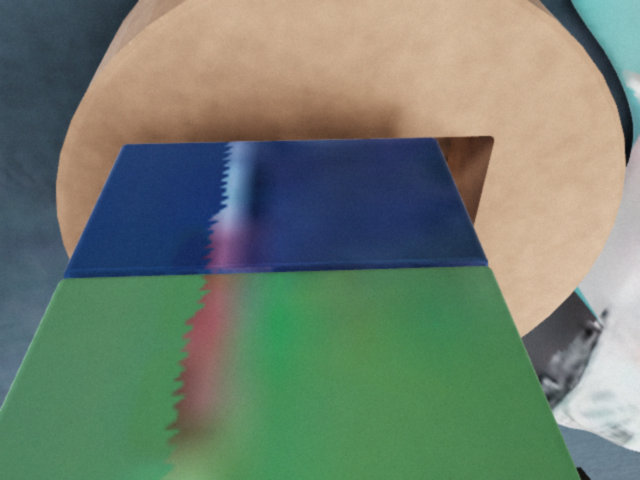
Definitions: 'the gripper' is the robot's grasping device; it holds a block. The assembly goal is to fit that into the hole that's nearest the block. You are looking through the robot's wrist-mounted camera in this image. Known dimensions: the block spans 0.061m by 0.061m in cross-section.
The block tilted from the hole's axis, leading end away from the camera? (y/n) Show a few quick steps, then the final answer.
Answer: Leading end at [286, 258]
50 mm back along its center line: [286, 463]
If it were straight, that would be at [290, 474]
The difference has a component of 10.0 px toward the camera
At about 2.99 px/mm, that's 10.0 / 2.99 = 3.3 mm
Its tail end leans asin(3.3 / 50) = 4° that way, so its leading end points away from the camera
Final answer: Yes
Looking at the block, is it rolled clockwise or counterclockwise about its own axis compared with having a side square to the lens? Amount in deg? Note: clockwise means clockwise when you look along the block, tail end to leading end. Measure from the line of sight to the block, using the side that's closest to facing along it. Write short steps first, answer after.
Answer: Across its leading end, its midline runs from [150, 262] to [420, 255]
Square to the camera, that would run from [149, 258] to [419, 258]
So it's rolled about 2° counterclockwise
Final answer: Counterclockwise, 2 deg
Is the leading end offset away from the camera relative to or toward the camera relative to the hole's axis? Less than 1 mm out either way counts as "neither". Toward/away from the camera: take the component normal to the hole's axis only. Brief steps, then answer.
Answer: Leading end at [286, 258], hole at [344, 248]
Gap along the axis ≈ 12.4 mm
Pushed straight in, it lands at [285, 223]
Its miss has a component of 29.8 px toward the camera
Scale that way ≈ 3.0 px/mm
Offset = 29.8 / 3.0 = 9.9 mm
Final answer: Toward
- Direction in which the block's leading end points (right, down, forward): [-0.04, -0.62, 0.78]
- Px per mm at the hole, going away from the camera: 2.9
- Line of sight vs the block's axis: 40 deg
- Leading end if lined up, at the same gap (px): [348, 284]
